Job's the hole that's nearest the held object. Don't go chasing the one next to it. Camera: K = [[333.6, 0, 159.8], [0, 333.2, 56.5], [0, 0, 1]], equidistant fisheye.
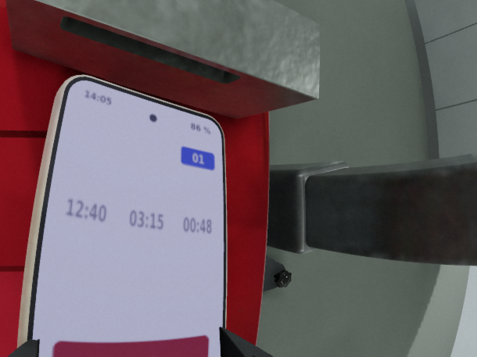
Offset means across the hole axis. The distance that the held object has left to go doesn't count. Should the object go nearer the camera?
Yes

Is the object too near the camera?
No

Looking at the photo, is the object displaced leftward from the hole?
No

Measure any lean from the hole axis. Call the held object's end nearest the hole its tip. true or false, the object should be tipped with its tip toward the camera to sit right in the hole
true

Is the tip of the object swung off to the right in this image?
No.

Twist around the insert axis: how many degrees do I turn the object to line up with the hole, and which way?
7.5°, counterclockwise

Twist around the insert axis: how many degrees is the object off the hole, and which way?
7.5°, clockwise

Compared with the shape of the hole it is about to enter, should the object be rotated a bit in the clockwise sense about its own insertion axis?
No
